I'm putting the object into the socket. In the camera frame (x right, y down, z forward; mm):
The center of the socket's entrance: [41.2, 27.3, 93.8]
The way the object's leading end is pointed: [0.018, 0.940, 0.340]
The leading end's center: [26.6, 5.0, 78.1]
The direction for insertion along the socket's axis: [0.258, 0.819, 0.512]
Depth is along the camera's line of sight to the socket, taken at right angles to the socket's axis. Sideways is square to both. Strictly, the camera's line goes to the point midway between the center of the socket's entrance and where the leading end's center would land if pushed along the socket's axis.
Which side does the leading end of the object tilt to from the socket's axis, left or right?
Left
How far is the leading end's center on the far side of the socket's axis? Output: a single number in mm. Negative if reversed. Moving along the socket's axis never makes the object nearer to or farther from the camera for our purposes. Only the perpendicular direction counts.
-3.3
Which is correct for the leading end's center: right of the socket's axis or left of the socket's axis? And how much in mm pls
6.4 mm left
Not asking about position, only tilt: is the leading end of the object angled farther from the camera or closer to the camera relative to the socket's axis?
Closer
